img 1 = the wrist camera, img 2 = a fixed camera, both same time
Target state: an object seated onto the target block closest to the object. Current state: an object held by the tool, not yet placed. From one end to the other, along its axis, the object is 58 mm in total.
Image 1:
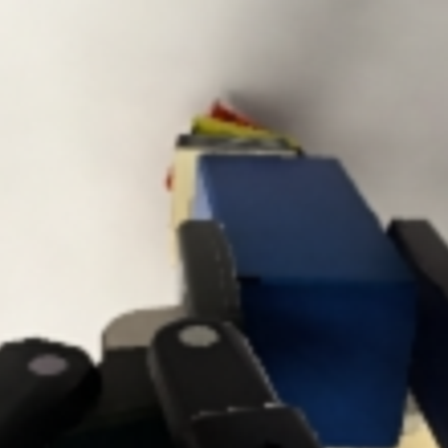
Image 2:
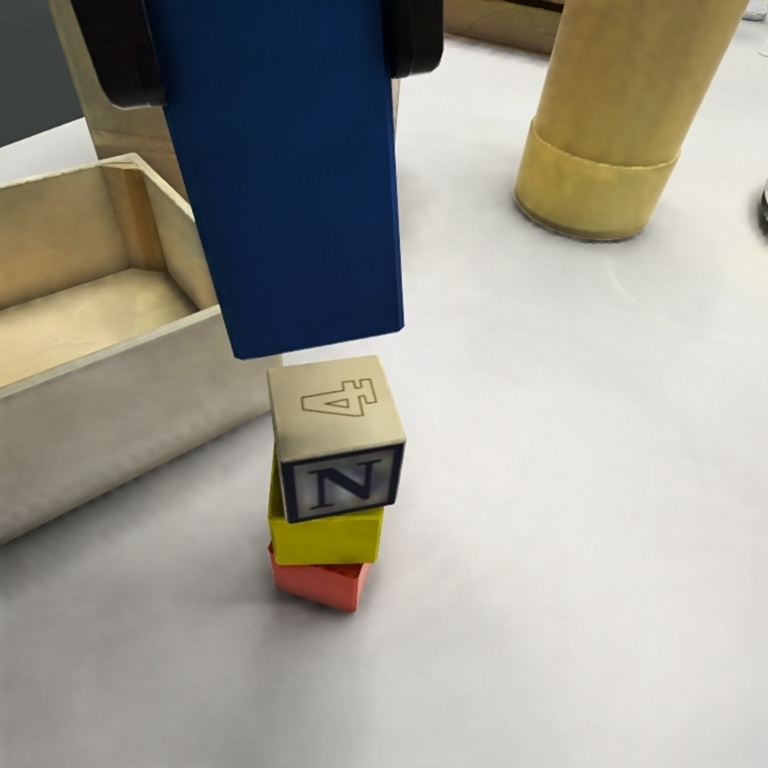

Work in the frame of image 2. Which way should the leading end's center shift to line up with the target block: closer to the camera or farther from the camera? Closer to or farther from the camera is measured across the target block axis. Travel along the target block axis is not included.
farther
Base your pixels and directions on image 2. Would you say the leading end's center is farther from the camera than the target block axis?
no
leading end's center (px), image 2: (313, 308)
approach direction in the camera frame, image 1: [0.07, -0.10, 0.99]
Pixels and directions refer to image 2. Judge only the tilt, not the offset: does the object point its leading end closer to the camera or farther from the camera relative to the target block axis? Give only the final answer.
closer
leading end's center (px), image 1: (262, 220)
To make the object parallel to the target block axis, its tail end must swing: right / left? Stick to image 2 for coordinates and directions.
right
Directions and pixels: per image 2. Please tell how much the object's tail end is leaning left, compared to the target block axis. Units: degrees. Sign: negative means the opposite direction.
7
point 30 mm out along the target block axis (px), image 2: (333, 303)
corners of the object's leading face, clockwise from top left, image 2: (234, 287), (372, 264), (408, 333), (235, 364)
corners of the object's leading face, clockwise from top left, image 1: (195, 150), (341, 156), (326, 287), (186, 282)
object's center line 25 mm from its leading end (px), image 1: (281, 273)
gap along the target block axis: 32.7 mm
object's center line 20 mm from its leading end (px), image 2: (295, 203)
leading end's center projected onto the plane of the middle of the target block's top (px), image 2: (317, 417)
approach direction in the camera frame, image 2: [-0.07, 0.68, 0.73]
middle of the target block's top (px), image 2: (333, 401)
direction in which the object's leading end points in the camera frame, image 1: [-0.01, -0.29, 0.96]
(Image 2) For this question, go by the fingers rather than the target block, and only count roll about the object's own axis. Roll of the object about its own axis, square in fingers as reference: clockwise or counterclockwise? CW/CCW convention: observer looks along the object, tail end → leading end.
clockwise
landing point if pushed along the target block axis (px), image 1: (253, 193)
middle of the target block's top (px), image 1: (233, 210)
